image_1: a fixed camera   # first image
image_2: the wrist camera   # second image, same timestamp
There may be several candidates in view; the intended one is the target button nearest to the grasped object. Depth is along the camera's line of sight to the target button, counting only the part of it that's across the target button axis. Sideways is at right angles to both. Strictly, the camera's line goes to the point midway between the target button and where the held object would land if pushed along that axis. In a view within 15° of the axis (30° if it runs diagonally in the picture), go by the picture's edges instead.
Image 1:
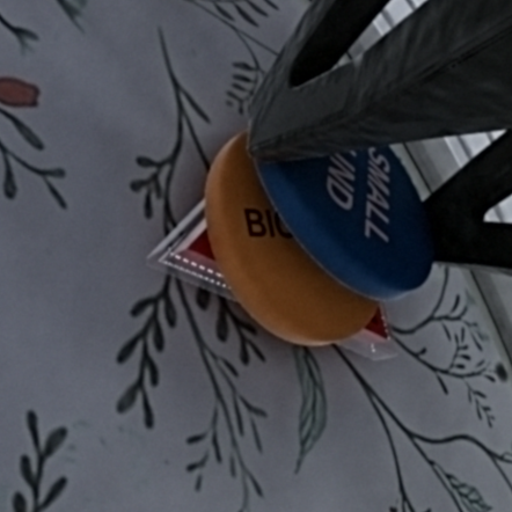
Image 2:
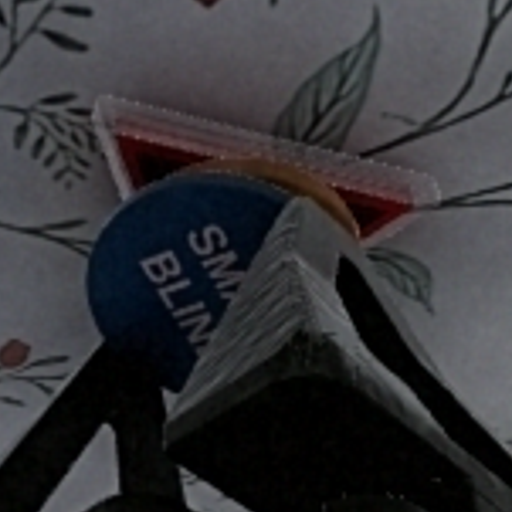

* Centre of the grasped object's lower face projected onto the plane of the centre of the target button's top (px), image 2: (218, 260)
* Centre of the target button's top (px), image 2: (237, 275)
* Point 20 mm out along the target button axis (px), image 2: (239, 350)
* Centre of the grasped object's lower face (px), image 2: (218, 286)
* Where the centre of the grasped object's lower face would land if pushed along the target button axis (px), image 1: (316, 203)
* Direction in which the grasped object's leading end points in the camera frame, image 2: [0.18, -0.56, 0.81]
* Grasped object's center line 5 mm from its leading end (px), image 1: (358, 180)

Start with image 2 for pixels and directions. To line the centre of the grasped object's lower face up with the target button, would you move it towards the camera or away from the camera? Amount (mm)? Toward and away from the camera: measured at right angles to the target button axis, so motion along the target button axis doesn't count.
Away, 4 mm

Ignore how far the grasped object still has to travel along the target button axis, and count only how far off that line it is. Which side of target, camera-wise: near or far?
Near.
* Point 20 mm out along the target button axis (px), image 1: (388, 194)

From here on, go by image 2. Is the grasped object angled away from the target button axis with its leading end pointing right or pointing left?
Right

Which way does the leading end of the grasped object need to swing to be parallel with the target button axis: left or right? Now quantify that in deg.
Left, 8°
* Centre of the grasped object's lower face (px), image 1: (340, 192)
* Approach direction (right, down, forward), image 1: [-0.50, 0.14, 0.85]
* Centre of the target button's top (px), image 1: (314, 225)
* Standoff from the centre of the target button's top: 7 mm

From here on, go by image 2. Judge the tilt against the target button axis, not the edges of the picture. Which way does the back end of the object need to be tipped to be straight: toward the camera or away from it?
The back end needs to be tipped away from the camera.

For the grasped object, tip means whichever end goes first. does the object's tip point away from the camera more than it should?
yes
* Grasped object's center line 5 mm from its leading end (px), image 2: (214, 301)
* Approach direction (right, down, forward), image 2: [0.03, -0.69, 0.73]

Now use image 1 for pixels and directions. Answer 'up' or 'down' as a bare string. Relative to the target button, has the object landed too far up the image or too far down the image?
up
